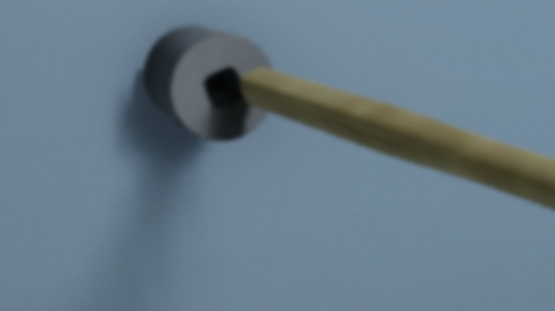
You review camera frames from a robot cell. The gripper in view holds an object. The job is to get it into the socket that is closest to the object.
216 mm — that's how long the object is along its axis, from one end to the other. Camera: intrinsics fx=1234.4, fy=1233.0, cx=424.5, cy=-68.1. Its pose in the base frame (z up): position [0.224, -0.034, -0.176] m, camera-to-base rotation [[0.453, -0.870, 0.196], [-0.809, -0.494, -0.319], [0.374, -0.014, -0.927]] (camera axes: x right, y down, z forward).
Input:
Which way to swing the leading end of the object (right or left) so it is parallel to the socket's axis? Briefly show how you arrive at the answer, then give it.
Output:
Leading end at (255, 85)
50 mm back along its center line: (352, 117)
If it were straight, that would be at (326, 114)
The difference has a component of 26.2 px right
At about 5.48 px/mm, that's 26.2 / 5.48 = 4.8 mm
Its back end leans asin(4.8 / 50) = 6° that way, so its leading end points left
So: Right
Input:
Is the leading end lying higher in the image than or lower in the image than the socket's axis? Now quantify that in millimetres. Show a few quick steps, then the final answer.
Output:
Leading end at (255, 85), socket at (224, 87)
Gap along the axis ≈ 12.3 mm
Pushed straight in, it lands at (241, 79)
Its miss has a component of 7.1 px up in the image
Scale that way ≈ 4.55 px/mm
Offset = 7.1 / 4.55 = 1.6 mm
So: 1.6 mm higher
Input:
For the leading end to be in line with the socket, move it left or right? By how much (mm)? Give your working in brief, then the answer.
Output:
Leading end at (255, 85), socket at (224, 87)
Gap along the axis ≈ 12.3 mm
Pushed straight in, it lands at (241, 79)
Its miss has a component of 17.6 px right
Scale that way ≈ 4.49 px/mm
Offset = 17.6 / 4.49 = 3.9 mm
So: 3.9 mm left
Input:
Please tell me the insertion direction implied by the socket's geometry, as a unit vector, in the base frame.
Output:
[0.00, 0.00, -1.00]
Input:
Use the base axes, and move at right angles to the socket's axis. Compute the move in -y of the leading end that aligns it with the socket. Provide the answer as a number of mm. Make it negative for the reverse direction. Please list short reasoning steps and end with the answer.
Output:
Move right ≈ -3.9 mm, along [0.49, -0.87, 0.00]
Move down in the image ≈ 1.6 mm, along [-0.87, -0.49, 0.00]
y: -3.9 × -0.87 + 1.6 × -0.49 = 2.6 mm
So: -2.6
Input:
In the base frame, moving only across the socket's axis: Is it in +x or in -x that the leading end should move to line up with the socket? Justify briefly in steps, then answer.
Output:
Move right ≈ -3.9 mm, along [0.49, -0.87, 0.00]
Move down in the image ≈ 1.6 mm, along [-0.87, -0.49, 0.00]
x: -3.9 × 0.49 + 1.6 × -0.87 = -3.3 mm
So: -x
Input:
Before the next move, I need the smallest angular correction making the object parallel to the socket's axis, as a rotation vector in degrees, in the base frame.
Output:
[-5, -2, 0]
